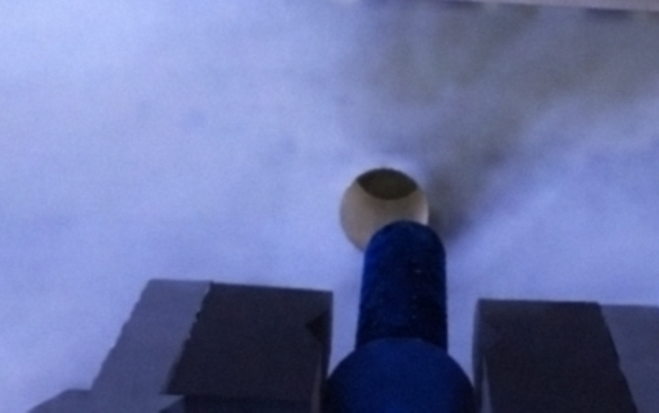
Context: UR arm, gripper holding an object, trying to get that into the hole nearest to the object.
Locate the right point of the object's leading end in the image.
[445, 258]
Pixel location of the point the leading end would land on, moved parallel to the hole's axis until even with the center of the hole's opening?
[405, 238]
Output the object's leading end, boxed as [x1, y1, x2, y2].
[364, 216, 445, 293]
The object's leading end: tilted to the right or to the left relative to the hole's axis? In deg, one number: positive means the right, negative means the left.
-0.7
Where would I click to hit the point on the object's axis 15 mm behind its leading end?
[400, 362]
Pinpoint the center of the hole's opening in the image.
[384, 212]
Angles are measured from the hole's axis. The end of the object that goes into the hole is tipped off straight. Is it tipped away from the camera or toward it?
toward
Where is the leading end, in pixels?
[405, 255]
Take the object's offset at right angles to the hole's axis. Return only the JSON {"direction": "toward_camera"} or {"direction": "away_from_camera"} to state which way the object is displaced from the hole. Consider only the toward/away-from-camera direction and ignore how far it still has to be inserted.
{"direction": "away_from_camera"}
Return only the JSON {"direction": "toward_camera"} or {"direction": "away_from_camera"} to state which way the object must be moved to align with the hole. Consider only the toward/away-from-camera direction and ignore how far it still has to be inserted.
{"direction": "toward_camera"}
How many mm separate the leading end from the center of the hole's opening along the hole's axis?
3.6 mm
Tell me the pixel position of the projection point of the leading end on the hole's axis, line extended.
[382, 228]
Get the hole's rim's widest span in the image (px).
87 px
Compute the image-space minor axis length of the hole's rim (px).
85 px
